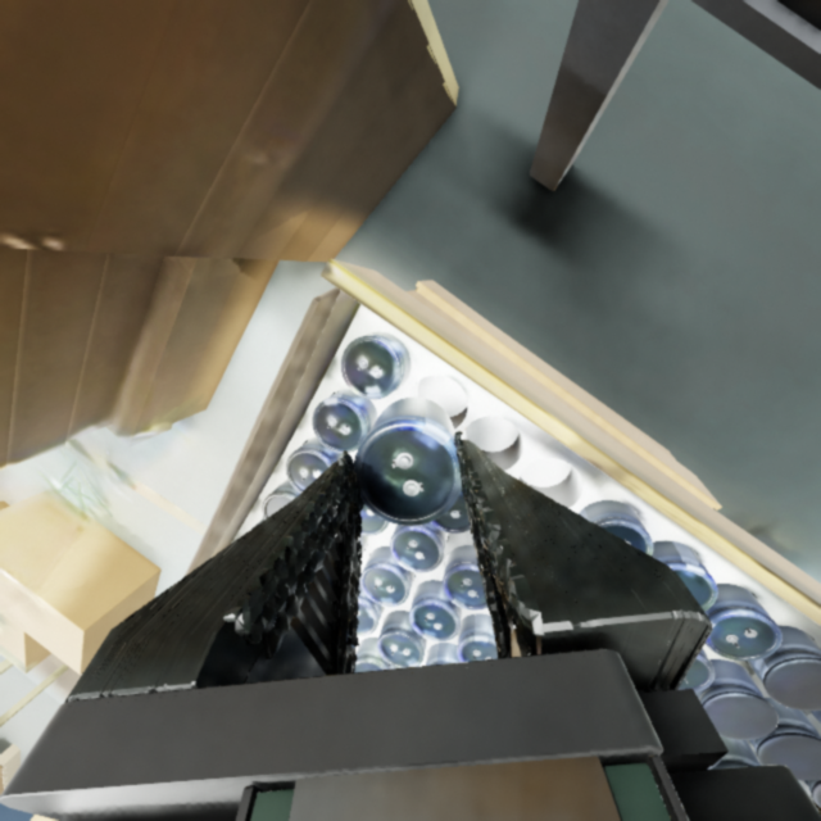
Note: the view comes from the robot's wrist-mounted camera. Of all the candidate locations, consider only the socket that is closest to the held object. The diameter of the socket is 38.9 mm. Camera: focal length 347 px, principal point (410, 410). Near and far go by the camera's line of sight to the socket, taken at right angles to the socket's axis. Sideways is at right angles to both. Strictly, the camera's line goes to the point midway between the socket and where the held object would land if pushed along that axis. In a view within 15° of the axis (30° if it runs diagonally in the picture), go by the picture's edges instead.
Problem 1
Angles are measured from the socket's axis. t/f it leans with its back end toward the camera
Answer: true
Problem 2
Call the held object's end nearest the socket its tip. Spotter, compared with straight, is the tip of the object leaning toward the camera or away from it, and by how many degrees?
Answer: Away from the camera, 11°
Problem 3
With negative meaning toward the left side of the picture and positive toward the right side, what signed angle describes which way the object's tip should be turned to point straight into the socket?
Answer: +6°
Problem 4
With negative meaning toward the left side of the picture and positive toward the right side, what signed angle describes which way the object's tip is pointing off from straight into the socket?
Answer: -6°
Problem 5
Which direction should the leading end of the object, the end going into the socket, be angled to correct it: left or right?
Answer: right
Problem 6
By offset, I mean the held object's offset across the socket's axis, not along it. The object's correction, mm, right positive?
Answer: 2.8 mm
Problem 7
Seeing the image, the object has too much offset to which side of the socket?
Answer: The left
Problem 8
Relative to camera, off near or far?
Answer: Near
